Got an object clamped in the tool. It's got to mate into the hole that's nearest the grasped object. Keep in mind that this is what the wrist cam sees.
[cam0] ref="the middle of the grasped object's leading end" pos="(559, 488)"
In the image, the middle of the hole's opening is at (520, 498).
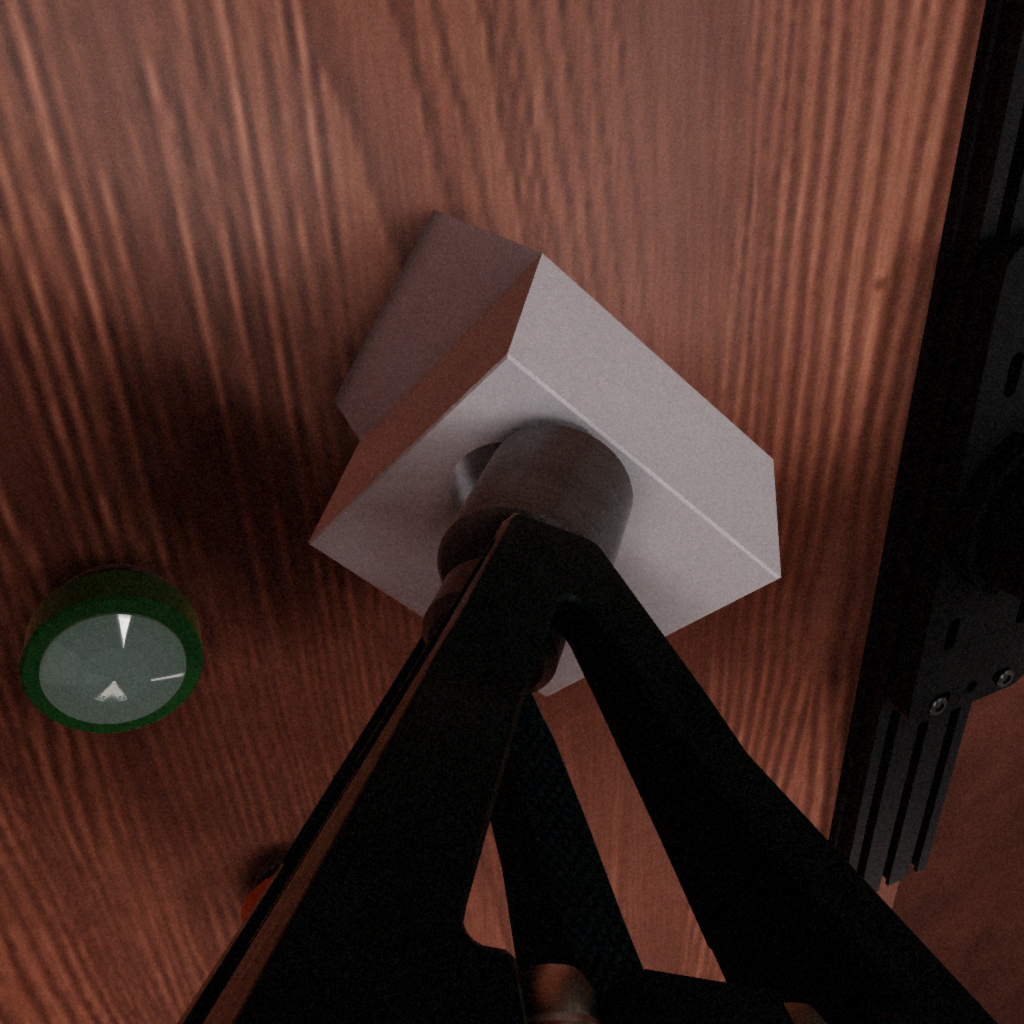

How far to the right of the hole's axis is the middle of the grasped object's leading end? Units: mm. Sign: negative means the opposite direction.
6.4

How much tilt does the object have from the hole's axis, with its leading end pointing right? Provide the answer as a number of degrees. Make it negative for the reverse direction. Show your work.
Leading end at (559, 488)
10 mm back along its center line: (544, 521)
If it were straight, that would be at (550, 529)
The difference has a component of 7.8 px left
At about 6.17 px/mm, that's 7.8 / 6.17 = 1.3 mm
Its tail end leans asin(1.3 / 10) = 7° that way, so its leading end points right
Answer: 7

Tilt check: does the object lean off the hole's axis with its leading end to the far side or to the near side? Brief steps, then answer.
Leading end at (559, 488)
10 mm back along its center line: (544, 521)
If it were straight, that would be at (550, 529)
The difference has a component of 5.6 px to the near side
At about 4.34 px/mm, that's 5.6 / 4.34 = 1.3 mm
Its tail end leans asin(1.3 / 10) = 7° that way, so its leading end points to the far side
Answer: far side

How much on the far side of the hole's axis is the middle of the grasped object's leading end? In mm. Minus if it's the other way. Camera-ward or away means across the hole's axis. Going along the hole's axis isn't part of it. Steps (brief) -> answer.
Leading end at (559, 488), hole at (520, 498)
Gap along the axis ≈ 5.8 mm
Pushed straight in, it lands at (564, 467)
Its miss has a component of 40.8 px to the near side
Scale that way ≈ 4.08 px/mm
Offset = 40.8 / 4.08 = 10.0 mm
Answer: -10.0
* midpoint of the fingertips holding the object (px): (502, 590)
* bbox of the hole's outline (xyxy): [449, 441, 592, 549]
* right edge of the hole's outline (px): (590, 515)
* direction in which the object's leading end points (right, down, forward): [0.28, -0.55, 0.78]
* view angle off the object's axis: 36 degrees
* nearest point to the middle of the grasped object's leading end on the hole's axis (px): (514, 519)
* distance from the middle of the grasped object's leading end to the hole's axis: 11.9 mm
